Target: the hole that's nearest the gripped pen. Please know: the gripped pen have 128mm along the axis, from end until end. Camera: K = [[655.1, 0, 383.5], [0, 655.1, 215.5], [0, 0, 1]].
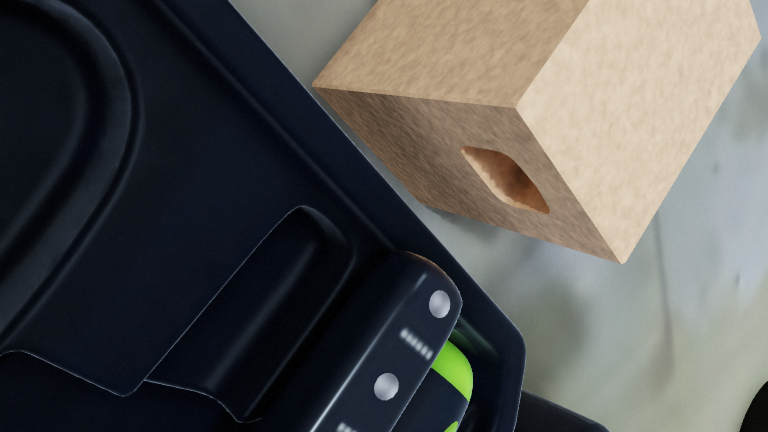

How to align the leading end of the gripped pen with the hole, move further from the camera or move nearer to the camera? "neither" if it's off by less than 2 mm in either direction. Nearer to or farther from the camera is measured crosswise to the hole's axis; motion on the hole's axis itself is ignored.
Further
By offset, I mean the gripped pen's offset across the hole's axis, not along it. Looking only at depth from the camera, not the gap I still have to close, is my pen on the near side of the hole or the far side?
It's on the near side.
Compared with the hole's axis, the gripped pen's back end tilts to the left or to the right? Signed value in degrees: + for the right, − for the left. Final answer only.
1
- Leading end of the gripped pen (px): (434, 266)
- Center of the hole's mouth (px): (506, 180)
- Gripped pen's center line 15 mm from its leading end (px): (381, 344)
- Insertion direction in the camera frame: [0.57, -0.79, 0.22]
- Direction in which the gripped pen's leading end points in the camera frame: [0.56, -0.80, 0.22]
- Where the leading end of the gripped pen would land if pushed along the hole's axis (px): (500, 170)
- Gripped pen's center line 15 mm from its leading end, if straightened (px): (380, 344)
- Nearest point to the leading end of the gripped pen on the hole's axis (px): (442, 275)
